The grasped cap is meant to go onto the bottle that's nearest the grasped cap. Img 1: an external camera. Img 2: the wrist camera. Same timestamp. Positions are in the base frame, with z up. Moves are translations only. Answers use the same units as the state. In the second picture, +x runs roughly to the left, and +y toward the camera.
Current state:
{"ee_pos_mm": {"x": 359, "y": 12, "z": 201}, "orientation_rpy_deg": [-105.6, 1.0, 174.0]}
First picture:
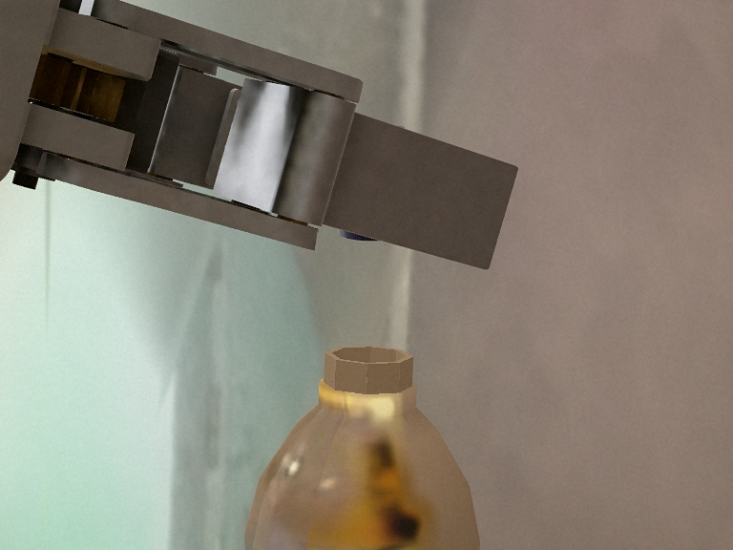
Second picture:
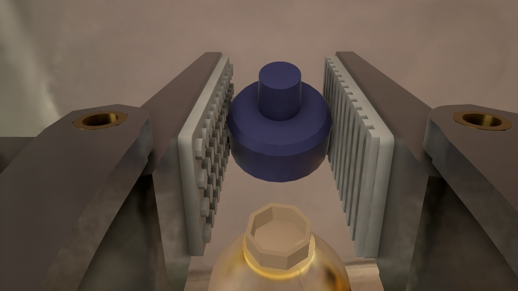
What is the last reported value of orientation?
[-105.6, 1.0, 174.0]
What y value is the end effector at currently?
12 mm
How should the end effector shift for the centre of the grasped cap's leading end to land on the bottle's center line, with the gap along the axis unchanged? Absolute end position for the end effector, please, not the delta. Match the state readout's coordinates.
{"x": 360, "y": 17, "z": 201}
